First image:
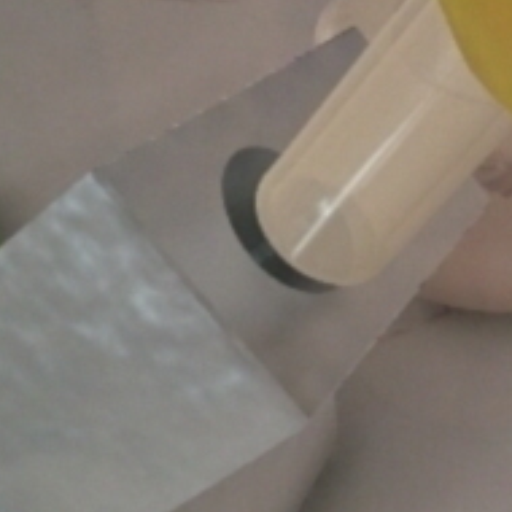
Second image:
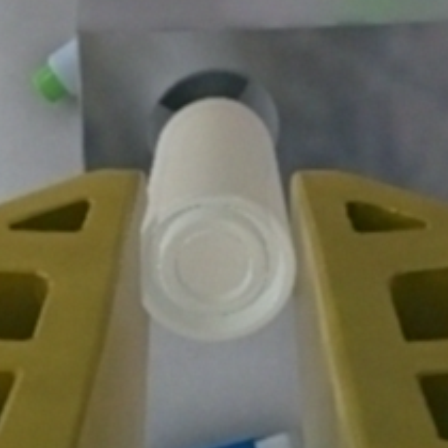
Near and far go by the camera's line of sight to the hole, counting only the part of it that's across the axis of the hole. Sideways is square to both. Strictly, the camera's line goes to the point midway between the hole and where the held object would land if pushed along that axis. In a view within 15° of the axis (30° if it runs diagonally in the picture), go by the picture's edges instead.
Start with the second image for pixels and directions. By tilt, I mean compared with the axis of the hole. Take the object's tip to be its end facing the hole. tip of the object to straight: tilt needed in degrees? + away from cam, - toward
-12.0°

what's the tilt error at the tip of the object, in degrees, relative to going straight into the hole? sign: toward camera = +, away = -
-12.0°

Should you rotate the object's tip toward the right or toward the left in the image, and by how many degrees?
Toward the left, 3.8°

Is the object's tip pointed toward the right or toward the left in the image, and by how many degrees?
Toward the right, 3.8°

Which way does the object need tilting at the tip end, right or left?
Left

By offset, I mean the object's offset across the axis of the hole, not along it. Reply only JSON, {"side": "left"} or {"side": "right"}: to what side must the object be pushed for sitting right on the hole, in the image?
{"side": "right"}

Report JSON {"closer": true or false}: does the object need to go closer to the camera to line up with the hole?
{"closer": true}

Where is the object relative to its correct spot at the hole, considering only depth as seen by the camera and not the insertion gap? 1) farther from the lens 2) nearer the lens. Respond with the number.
1
